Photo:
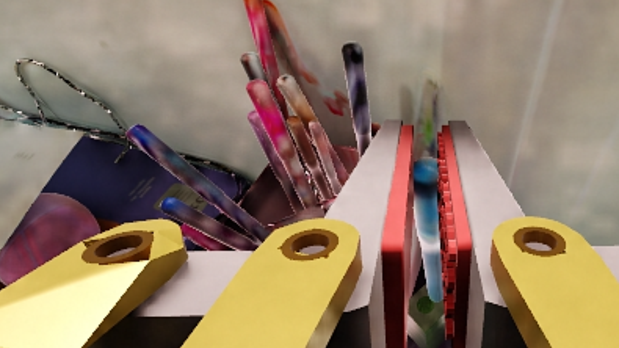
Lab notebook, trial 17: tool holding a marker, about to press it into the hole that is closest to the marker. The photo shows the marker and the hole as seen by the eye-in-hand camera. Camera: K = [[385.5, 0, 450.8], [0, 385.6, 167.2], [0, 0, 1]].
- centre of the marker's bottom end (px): (437, 301)
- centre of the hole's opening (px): (425, 304)
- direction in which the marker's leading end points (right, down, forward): [-0.01, 0.56, 0.83]
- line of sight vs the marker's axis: 15.0 degrees
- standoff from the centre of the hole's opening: 4.7 mm
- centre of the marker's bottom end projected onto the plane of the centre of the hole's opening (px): (437, 304)
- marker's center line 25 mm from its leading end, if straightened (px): (436, 282)
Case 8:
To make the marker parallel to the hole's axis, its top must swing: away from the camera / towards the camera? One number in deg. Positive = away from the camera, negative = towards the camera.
4.9
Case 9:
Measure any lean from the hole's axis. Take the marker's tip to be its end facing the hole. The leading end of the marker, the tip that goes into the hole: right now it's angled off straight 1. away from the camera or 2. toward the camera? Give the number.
1
